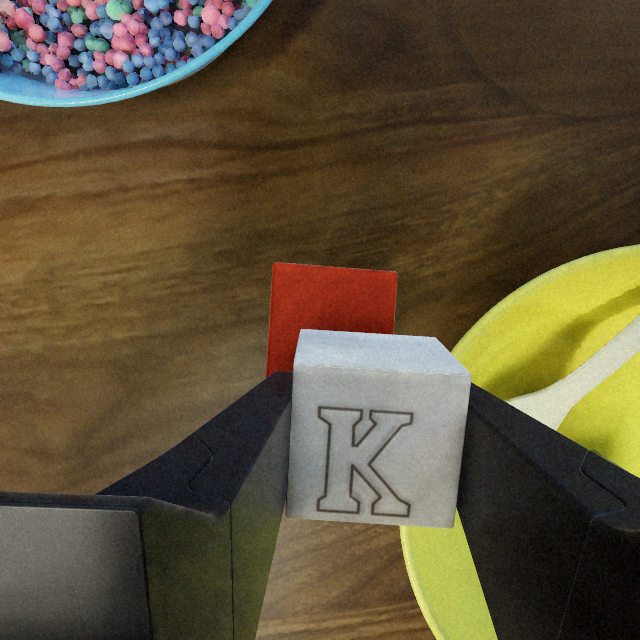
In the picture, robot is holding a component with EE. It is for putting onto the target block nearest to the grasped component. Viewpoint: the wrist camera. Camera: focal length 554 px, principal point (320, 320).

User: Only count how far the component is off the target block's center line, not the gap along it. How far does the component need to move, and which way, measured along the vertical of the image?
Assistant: 14.2 mm toward the top

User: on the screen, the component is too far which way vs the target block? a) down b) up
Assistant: a

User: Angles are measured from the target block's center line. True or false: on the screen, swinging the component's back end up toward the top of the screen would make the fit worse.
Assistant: False

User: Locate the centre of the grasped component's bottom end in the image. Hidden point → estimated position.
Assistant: (363, 394)

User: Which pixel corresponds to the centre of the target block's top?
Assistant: (330, 329)

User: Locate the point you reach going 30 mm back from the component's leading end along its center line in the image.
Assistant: (375, 448)

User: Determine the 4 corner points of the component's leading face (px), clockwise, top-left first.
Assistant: (300, 328), (436, 336), (423, 458), (293, 450)

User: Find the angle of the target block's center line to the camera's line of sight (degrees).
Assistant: 4°

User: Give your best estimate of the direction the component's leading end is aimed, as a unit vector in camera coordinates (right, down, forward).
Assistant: [0.01, -0.17, 0.98]

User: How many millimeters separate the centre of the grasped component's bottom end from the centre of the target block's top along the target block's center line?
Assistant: Hard to tell from nearly end-on: probably 0 to 6 mm. A side view would help.

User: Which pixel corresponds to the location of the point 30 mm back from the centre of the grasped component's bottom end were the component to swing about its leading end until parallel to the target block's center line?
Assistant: (373, 426)

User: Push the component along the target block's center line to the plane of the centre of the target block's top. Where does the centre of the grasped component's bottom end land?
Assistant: (362, 391)
